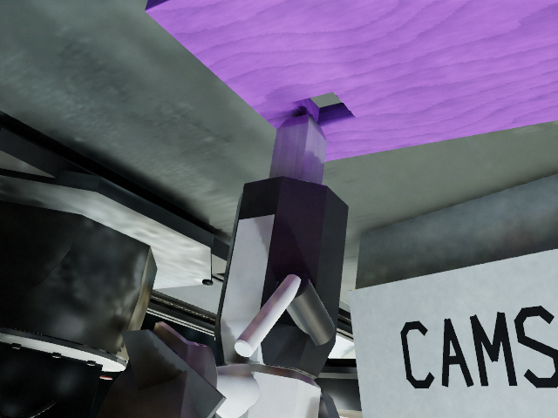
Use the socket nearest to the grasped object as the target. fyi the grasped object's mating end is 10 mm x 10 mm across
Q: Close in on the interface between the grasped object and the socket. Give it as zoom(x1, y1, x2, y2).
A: zoom(190, 80, 390, 280)
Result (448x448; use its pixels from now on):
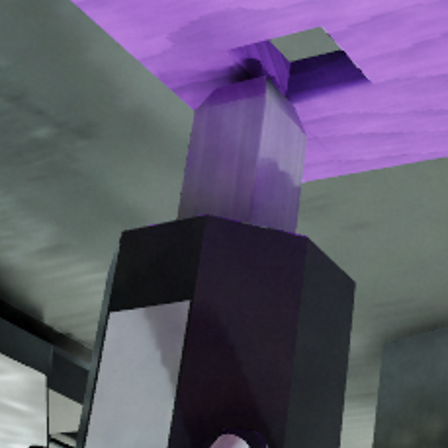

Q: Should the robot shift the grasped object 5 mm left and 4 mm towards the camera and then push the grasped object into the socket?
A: Not yet. That move goes the wrong way. Tilt the grasped object's rear end 2° away from the camera, pivoting on its leading end. Move the grasped object 5 mm right and 4 mm towards the camera. Then push it straight in.

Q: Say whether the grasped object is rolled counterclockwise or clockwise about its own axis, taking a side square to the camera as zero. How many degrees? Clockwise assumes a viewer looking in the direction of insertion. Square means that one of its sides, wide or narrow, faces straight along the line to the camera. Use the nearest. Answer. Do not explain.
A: Counterclockwise, 36°
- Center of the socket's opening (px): (301, 68)
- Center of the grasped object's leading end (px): (255, 96)
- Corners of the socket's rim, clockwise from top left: (233, 51), (320, 29), (369, 84), (284, 102)
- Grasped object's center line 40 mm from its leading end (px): (210, 408)
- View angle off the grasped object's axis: 56°
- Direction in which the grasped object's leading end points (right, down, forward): [0.14, -0.89, 0.43]
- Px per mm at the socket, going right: 8.6
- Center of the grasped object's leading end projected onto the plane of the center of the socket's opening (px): (257, 78)
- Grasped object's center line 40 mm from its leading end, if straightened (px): (204, 413)
